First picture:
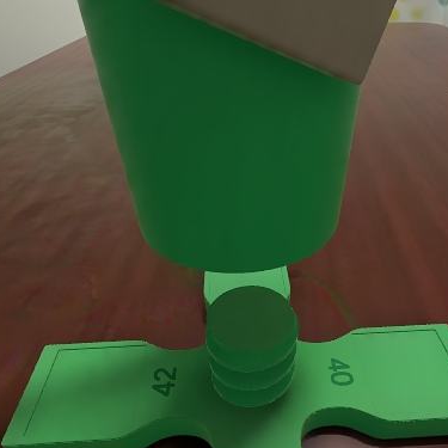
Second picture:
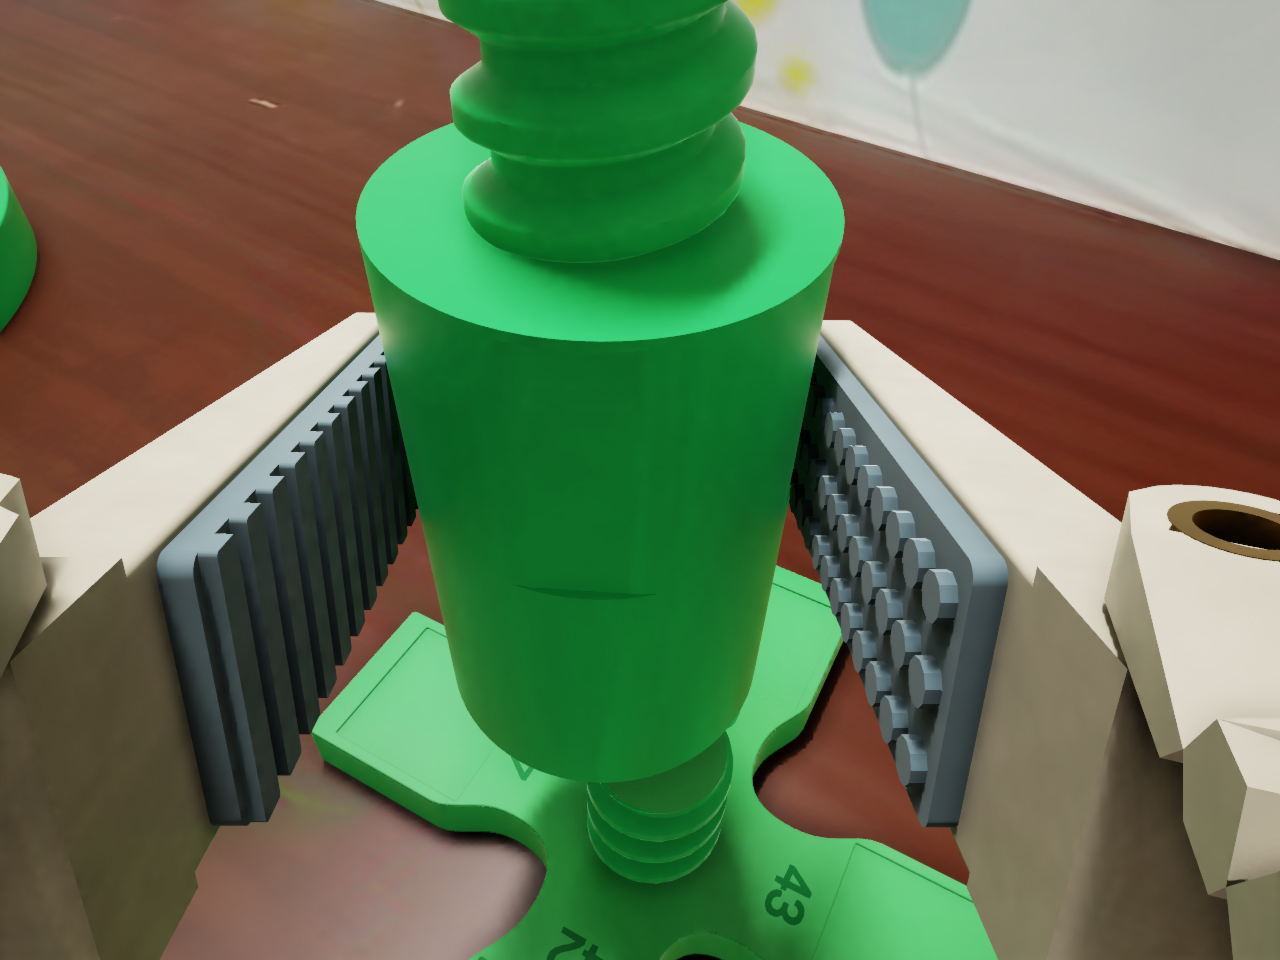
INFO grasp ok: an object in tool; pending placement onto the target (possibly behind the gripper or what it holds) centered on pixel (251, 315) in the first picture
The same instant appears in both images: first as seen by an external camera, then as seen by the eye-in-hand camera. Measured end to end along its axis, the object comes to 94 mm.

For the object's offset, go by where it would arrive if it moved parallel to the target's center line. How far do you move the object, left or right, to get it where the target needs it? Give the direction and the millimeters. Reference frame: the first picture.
2 mm right
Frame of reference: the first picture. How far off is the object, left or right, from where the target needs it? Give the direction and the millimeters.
2 mm left
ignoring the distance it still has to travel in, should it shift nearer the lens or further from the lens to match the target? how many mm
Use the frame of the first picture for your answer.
nearer the lens, 9 mm
